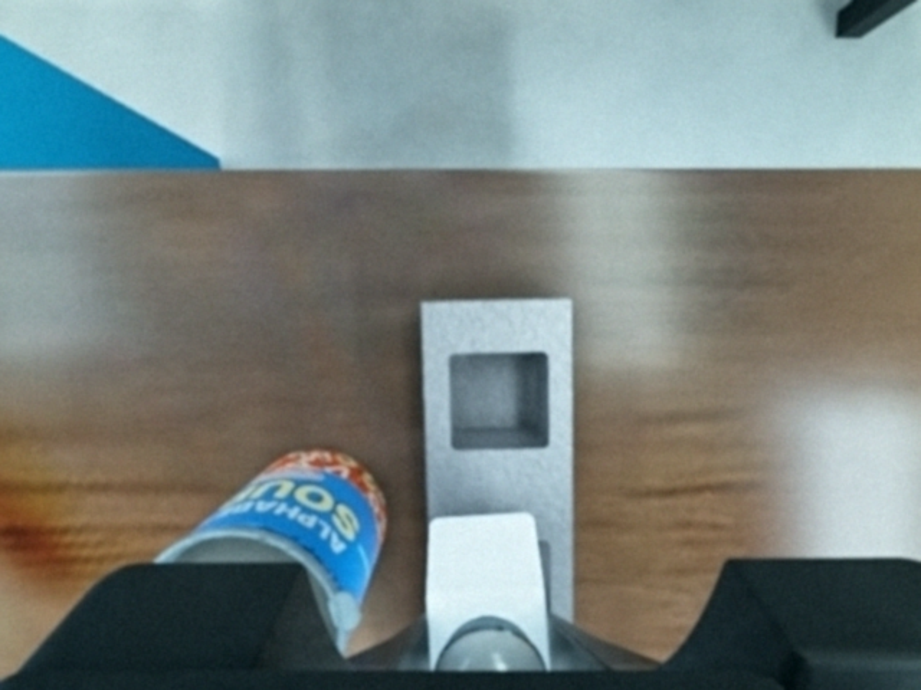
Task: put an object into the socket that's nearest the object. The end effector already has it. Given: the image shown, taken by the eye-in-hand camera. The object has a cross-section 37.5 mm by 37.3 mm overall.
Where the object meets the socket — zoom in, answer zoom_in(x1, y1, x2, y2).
zoom_in(300, 330, 660, 690)
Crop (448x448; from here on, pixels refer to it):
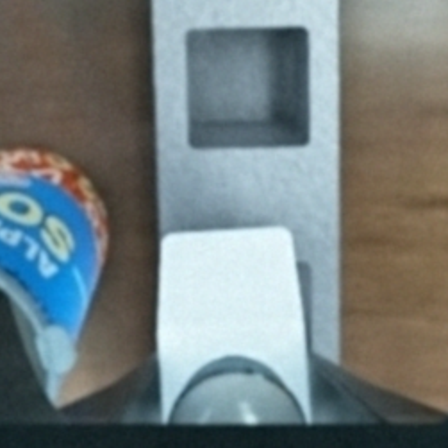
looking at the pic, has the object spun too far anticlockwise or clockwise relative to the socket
anticlockwise
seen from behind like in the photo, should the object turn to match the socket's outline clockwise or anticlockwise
clockwise
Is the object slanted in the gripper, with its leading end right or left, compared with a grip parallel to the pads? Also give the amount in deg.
0°
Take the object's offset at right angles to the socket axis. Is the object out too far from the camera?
No
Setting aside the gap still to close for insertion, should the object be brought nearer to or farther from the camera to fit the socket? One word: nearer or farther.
farther
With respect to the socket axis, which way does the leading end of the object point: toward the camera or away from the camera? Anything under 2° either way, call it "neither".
away
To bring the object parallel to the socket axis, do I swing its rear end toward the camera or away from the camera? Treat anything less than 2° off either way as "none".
away
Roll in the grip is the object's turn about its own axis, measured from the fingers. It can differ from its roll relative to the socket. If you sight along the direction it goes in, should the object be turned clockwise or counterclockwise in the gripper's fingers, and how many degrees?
Clockwise, 3 degrees
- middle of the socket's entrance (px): (252, 319)
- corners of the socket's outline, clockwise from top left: (190, 263), (311, 261), (312, 374), (194, 375)
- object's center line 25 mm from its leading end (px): (232, 334)
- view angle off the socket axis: 32°
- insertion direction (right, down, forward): [0.01, -0.10, 1.00]
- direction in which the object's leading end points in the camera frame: [0.03, 0.04, 1.00]
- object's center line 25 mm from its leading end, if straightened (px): (233, 347)
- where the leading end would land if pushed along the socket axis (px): (228, 265)
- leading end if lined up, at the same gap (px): (256, 351)
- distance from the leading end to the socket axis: 19.6 mm
